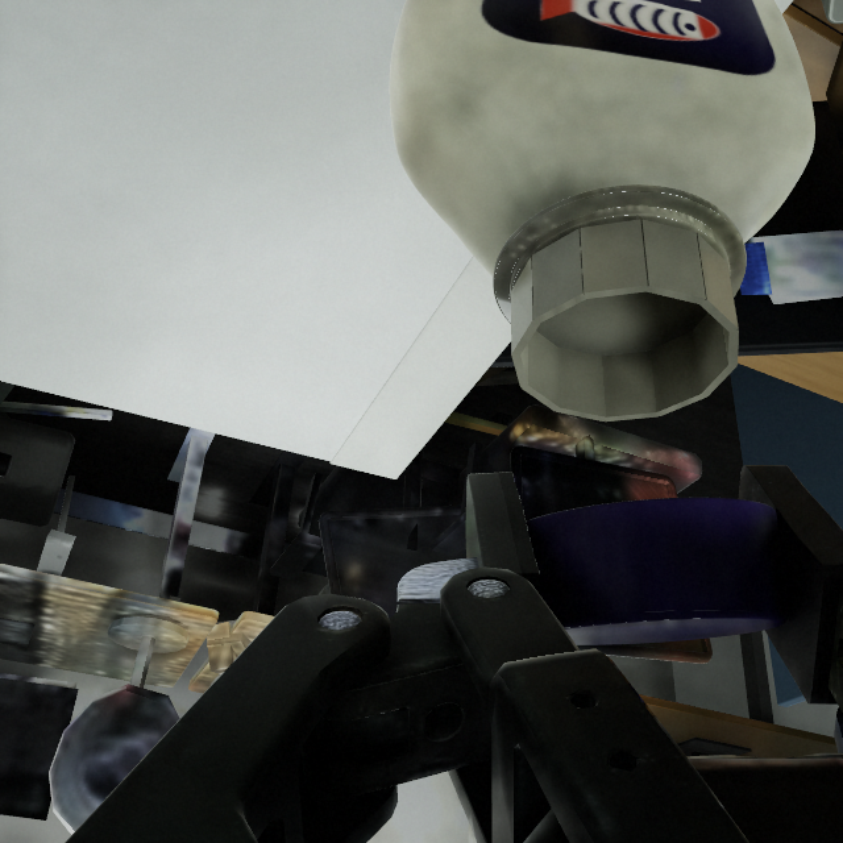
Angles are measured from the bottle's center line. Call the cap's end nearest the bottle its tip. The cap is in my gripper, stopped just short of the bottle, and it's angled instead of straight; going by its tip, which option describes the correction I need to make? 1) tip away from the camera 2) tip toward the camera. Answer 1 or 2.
1
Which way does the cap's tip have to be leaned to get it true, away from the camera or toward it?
Away
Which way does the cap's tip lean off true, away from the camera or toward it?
Toward
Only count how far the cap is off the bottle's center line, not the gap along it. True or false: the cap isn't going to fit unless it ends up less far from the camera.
True
